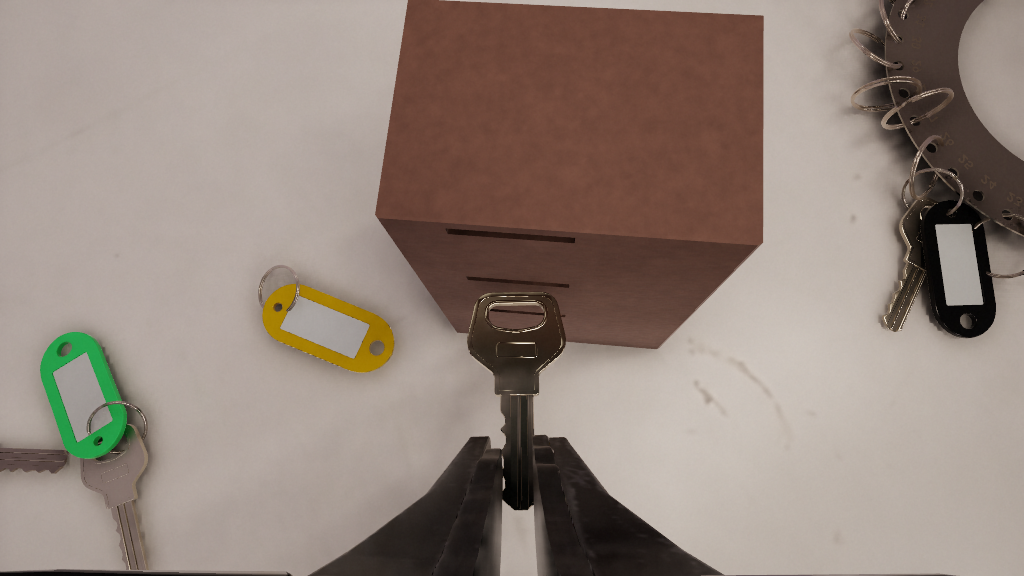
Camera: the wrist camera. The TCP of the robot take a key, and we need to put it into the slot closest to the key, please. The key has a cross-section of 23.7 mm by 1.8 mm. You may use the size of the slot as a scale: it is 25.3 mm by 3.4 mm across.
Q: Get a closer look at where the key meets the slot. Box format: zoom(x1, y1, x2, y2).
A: zoom(330, 250, 650, 570)
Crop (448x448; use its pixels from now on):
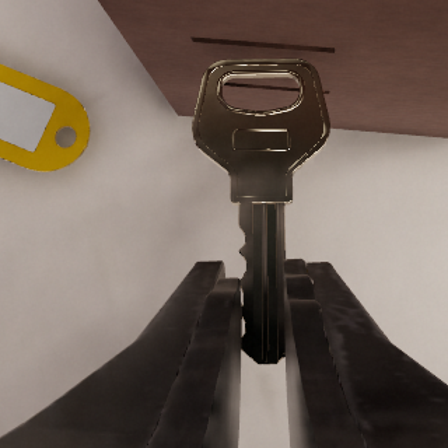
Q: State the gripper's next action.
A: Swing the key's back end 6° to the left and 9° away from the viewer, pivoting on its leading end. Shift the key 1.7 mm toward the viewer. Then push it straight in.
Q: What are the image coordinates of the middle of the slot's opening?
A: (262, 44)
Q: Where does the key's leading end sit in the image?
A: (260, 60)
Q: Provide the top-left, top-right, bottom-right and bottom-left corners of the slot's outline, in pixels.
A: (190, 36), (335, 48), (334, 53), (192, 41)
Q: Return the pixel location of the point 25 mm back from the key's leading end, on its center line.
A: (261, 199)
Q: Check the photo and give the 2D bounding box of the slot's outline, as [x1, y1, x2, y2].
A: [190, 36, 335, 53]
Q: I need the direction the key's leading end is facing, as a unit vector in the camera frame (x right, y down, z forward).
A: [-0.01, -0.92, 0.39]
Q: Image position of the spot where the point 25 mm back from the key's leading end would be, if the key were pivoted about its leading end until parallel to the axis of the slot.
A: (246, 202)
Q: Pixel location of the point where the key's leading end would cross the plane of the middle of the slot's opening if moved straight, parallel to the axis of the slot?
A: (261, 47)
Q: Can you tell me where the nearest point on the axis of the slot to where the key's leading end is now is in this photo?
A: (261, 58)
